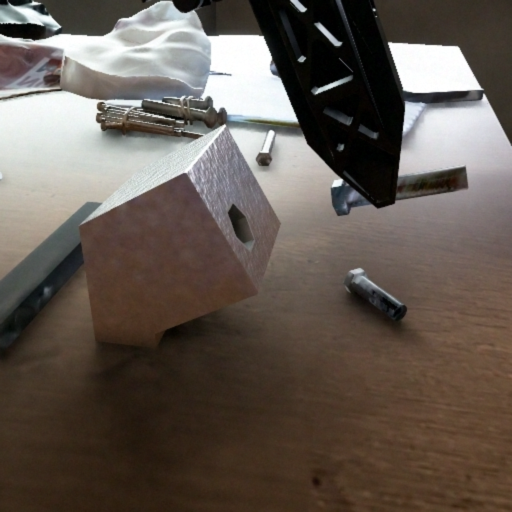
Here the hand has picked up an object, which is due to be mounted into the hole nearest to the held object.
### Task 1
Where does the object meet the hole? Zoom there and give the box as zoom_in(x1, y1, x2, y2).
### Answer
zoom_in(220, 60, 510, 350)
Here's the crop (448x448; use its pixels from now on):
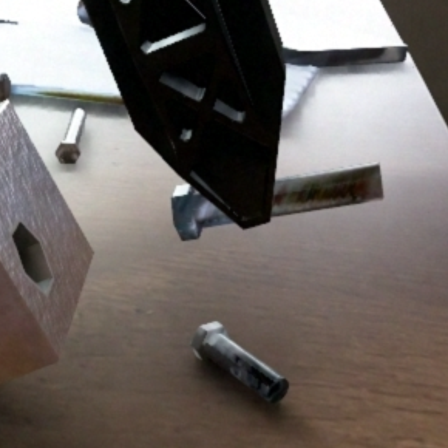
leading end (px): [177, 213]
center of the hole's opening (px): [32, 256]
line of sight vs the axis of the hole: 69 deg
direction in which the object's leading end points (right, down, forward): [-0.92, 0.12, 0.38]

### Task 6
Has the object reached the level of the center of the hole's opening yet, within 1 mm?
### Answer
no
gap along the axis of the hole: 35.3 mm
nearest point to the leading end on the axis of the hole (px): [173, 194]
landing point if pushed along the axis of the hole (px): [34, 275]

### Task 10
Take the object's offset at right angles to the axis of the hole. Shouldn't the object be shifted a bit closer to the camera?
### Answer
No

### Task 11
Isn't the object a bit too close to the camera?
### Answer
Yes

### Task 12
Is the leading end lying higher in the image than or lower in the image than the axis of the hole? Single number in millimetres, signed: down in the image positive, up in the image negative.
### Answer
+4.1

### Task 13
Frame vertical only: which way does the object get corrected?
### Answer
Toward the top

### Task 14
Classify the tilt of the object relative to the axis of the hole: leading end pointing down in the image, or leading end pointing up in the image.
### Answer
up
